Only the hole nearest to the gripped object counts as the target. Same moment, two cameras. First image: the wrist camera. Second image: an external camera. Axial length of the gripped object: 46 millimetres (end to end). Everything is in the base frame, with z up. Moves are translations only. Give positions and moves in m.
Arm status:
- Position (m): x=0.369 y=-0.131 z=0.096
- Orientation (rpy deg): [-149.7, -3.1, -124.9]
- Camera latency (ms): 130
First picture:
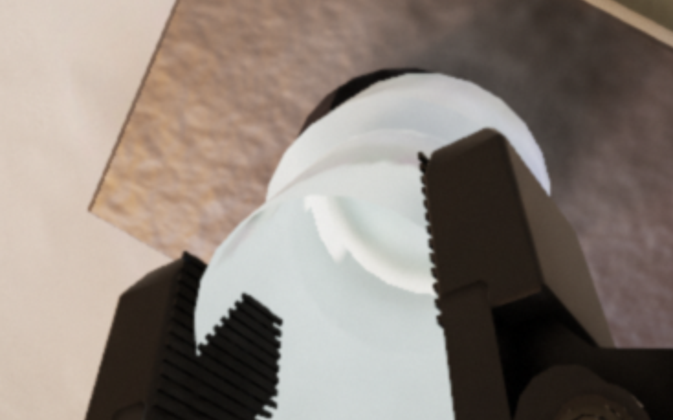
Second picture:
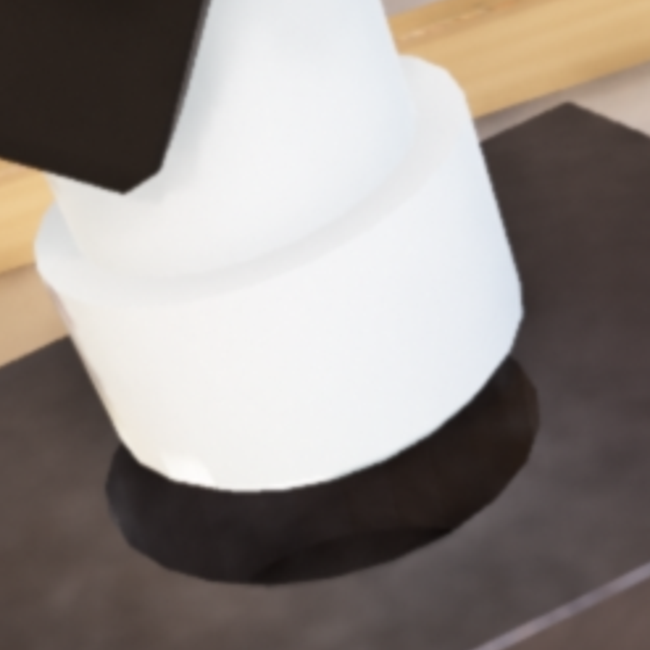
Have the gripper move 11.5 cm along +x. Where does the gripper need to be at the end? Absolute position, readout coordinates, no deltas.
x=0.484 y=-0.131 z=0.096
